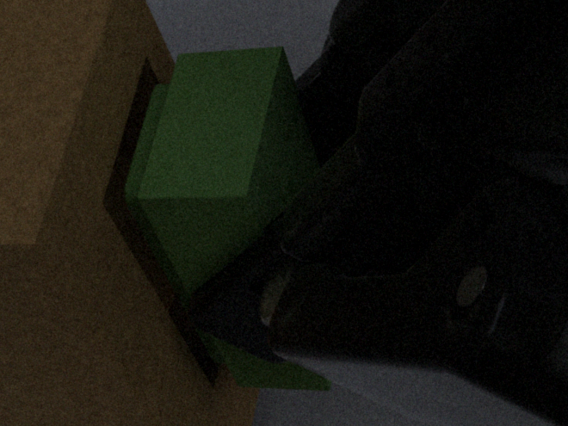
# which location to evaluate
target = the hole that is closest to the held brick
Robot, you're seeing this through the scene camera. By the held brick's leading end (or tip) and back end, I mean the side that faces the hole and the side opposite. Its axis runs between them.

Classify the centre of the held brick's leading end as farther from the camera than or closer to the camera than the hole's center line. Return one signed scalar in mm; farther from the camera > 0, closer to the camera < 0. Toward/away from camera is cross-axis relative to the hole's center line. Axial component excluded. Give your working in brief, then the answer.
Leading end at (187, 232), hole at (182, 234)
Gap along the axis ≈ 1.9 mm
Pushed straight in, it lands at (178, 233)
Its miss has a component of 3.7 px closer to the camera
Scale that way ≈ 1.95 px/mm
Offset = 3.7 / 1.95 = 1.9 mm
Answer: -1.9
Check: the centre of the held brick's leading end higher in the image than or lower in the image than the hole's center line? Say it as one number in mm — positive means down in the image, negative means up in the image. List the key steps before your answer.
Leading end at (187, 232), hole at (182, 234)
Gap along the axis ≈ 1.9 mm
Pushed straight in, it lands at (178, 233)
Its miss has a component of 1.7 px up in the image
Scale that way ≈ 5.18 px/mm
Offset = 1.7 / 5.18 = 0.3 mm
Answer: -0.3
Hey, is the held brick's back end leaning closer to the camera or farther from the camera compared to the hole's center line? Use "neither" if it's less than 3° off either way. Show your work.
Leading end at (187, 232)
10 mm back along its center line: (236, 232)
If it were straight, that would be at (236, 232)
The difference has a component of 0.1 px farther from the camera
At about 1.79 px/mm, that's 0.1 / 1.79 = 0.1 mm
Its back end leans asin(0.1 / 10) = 1° that way, so its leading end points closer to the camera
Answer: neither
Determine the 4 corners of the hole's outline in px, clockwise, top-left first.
(146, 55), (244, 258), (213, 388), (102, 203)
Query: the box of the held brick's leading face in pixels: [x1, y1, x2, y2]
[119, 76, 241, 368]
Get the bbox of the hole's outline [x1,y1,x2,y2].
[102, 55, 244, 388]
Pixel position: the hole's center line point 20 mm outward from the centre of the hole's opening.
(281, 233)
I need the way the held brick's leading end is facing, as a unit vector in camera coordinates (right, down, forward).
[-0.90, -0.05, 0.44]
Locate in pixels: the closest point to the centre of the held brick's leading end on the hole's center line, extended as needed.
(191, 234)
